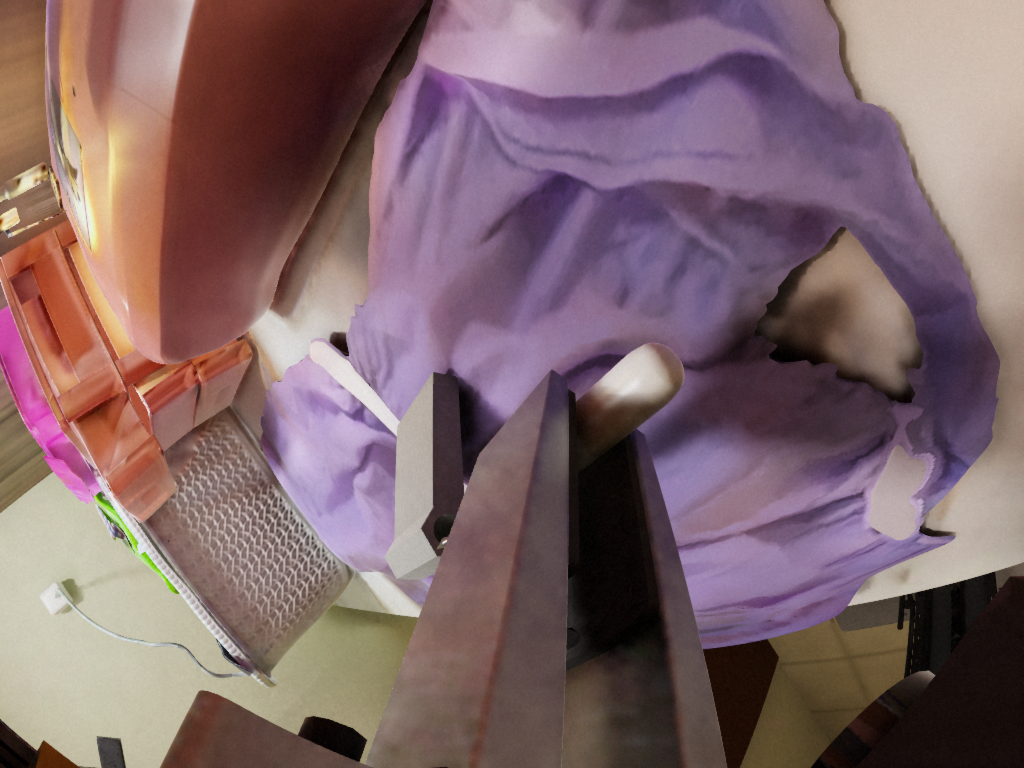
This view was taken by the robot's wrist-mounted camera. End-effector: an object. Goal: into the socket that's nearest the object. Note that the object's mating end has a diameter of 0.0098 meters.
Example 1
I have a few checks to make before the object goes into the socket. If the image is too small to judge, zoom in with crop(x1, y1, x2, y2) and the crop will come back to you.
crop(370, 490, 500, 620)
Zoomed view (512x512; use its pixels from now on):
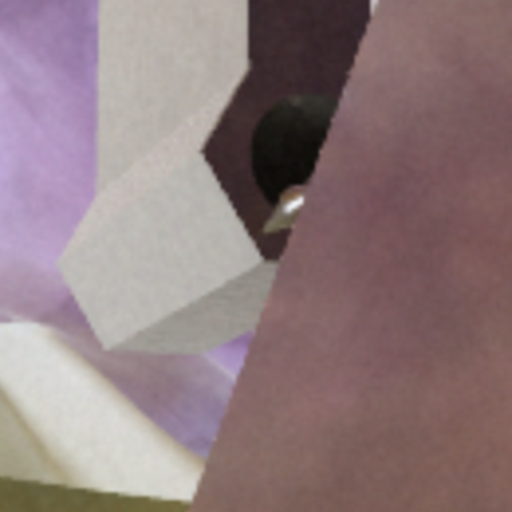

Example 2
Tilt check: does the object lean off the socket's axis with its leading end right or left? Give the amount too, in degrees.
Left, 4.7°

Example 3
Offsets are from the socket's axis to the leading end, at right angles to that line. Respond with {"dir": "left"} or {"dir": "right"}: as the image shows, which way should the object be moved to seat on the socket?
{"dir": "right"}

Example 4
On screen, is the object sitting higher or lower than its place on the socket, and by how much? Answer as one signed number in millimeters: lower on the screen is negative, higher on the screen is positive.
-6.8 mm

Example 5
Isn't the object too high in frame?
No

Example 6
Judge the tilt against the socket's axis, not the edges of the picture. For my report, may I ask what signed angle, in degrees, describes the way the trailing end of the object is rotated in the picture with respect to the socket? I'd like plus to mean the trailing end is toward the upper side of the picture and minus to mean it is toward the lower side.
+7.4°

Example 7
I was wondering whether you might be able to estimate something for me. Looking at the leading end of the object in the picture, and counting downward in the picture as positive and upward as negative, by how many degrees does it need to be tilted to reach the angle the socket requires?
-7.4°
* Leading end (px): (264, 231)
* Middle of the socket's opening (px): (316, 160)
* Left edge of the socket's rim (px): (250, 149)
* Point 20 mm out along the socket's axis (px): (425, 87)
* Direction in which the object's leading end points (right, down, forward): [-0.53, 0.57, 0.62]
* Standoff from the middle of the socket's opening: 2.8 mm
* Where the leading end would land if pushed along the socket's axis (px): (251, 239)
